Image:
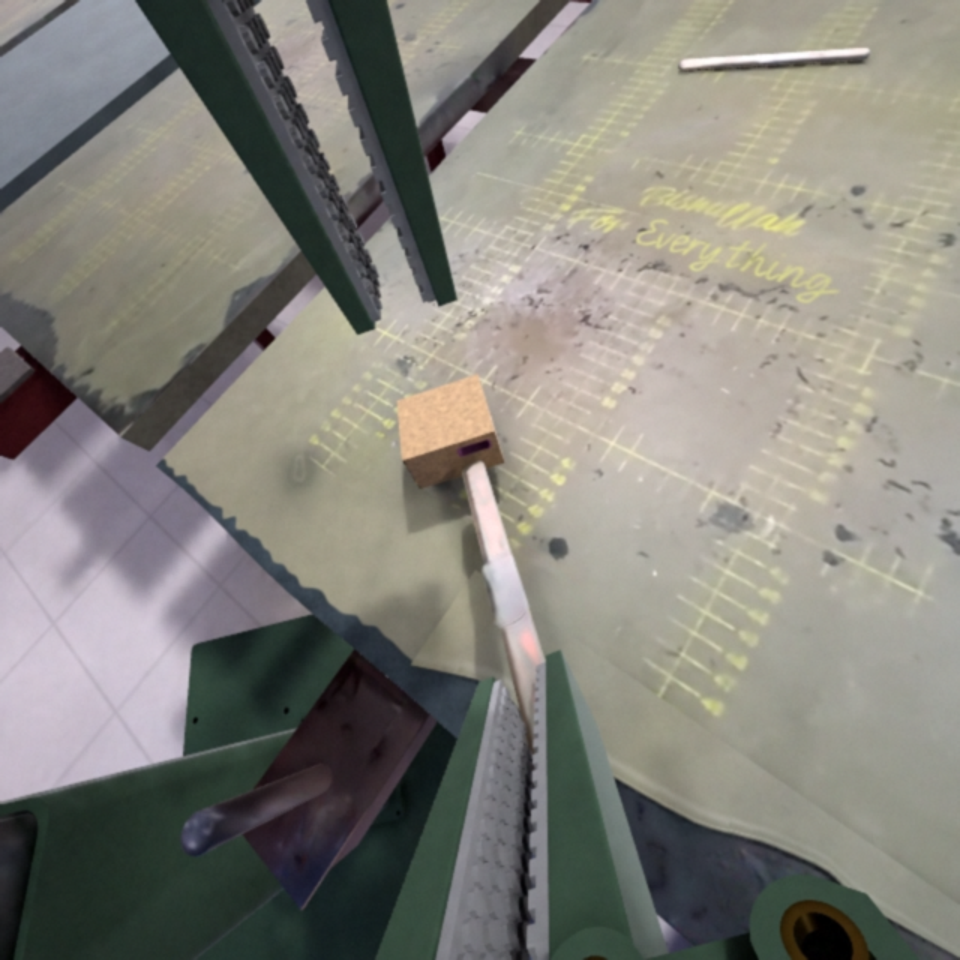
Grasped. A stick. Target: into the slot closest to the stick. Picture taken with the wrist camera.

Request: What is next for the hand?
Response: Swing the stick's back end 6 degrees away from the camera, pivoting on its leading end. Turn it 14 degrees clockwise, as seen from its back end. Shift the stick 2.8 mm right and 4.8 mm towards the camera. Then guide it straight in.
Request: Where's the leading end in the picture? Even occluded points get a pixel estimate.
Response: (471, 464)
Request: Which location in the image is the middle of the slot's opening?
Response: (474, 448)
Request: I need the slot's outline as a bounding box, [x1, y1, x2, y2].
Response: [458, 439, 490, 456]
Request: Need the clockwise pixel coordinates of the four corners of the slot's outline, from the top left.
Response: (458, 449), (487, 439), (490, 447), (461, 456)
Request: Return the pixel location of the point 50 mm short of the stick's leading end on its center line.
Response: (495, 551)
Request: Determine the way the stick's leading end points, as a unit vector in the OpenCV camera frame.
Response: [-0.19, -0.67, 0.72]
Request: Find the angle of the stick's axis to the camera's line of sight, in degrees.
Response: 42 degrees
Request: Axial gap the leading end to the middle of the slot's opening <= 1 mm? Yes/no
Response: No
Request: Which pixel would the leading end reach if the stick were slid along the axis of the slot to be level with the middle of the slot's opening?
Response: (470, 456)
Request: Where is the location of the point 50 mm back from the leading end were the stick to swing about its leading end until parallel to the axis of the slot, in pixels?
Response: (493, 560)
